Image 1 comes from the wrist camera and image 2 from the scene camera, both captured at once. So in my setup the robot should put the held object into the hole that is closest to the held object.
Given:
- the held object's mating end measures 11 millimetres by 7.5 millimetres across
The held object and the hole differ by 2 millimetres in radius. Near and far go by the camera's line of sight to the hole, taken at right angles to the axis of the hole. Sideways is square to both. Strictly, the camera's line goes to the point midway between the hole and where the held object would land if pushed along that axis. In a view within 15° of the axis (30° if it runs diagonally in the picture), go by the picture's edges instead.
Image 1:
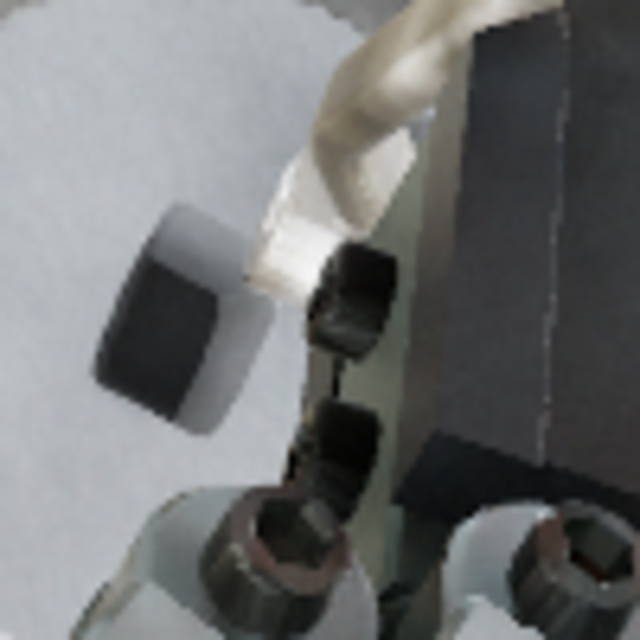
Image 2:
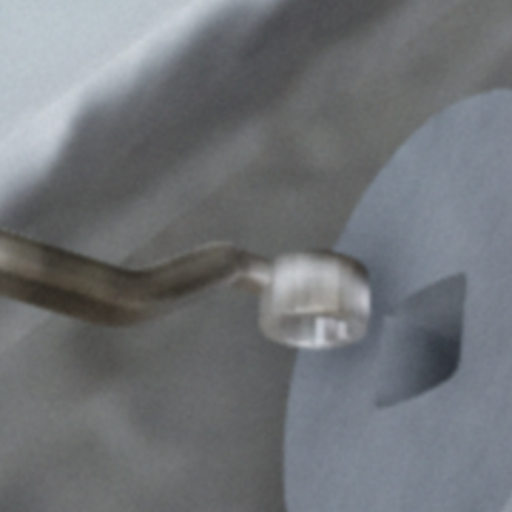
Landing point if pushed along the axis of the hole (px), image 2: (385, 319)
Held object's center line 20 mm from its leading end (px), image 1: (386, 182)
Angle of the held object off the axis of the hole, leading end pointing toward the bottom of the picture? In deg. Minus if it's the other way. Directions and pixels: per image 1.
+3.5
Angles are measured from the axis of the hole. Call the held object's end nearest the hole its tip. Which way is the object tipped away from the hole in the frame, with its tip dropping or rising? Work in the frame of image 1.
dropping
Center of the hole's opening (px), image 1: (192, 318)
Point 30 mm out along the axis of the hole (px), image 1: (320, 250)
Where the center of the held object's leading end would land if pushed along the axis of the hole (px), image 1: (282, 259)
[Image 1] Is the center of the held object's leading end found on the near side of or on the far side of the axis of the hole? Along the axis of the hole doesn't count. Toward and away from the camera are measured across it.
Far side
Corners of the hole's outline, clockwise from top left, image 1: (168, 192), (299, 264), (216, 447), (80, 375)
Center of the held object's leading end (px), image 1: (292, 253)
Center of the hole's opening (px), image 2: (419, 341)
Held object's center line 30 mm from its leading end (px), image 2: (91, 229)
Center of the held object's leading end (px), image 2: (364, 311)
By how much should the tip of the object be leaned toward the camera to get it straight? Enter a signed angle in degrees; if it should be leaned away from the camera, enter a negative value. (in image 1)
-3.5°
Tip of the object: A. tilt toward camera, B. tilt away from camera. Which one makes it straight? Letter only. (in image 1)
B
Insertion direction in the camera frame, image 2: [0.86, 0.37, 0.35]
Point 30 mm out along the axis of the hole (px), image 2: (150, 244)
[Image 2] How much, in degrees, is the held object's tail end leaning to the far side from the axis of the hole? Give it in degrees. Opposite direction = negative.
+4.1
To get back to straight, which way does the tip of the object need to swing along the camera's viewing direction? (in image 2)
Away from the camera
